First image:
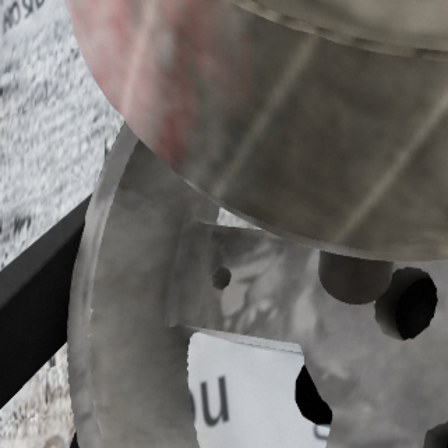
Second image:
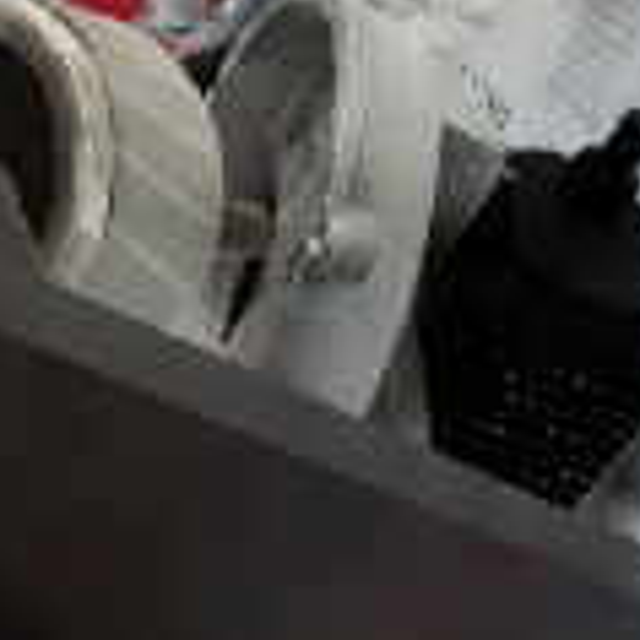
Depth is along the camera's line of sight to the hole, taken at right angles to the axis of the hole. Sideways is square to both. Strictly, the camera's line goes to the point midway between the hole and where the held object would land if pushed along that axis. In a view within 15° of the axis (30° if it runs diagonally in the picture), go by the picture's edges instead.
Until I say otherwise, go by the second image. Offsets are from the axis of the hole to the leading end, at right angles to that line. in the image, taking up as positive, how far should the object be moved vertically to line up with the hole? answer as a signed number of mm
-2.0 mm
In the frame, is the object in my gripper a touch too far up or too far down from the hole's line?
up
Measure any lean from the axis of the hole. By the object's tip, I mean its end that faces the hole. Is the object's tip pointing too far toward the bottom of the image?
No
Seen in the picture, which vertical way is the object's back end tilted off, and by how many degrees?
Down, 5°
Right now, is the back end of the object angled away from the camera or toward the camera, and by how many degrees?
Toward the camera, 41 degrees
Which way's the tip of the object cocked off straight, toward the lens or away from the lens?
Away
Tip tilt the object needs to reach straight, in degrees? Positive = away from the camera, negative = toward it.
-41°
